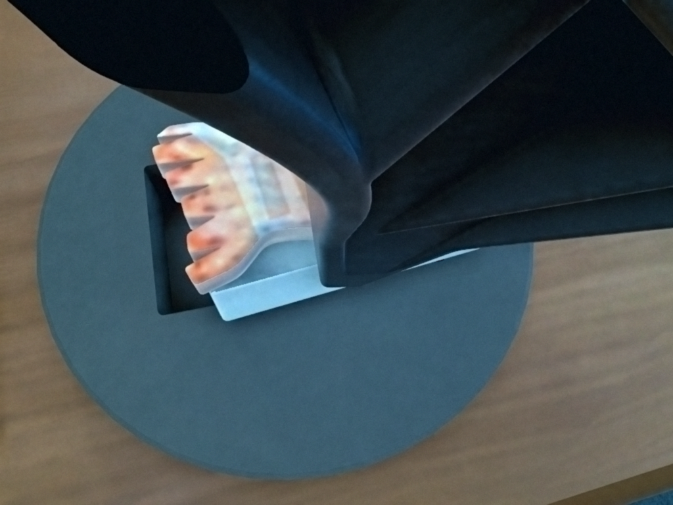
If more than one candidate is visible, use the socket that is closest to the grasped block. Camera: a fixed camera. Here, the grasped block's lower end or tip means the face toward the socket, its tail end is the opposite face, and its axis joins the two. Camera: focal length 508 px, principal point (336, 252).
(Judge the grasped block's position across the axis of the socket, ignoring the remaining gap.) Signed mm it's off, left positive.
-11.6 mm
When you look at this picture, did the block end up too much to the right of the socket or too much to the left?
right
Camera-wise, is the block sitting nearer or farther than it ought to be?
nearer
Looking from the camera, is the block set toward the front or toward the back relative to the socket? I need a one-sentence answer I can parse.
It is set toward the front.
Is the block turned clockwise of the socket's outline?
No.
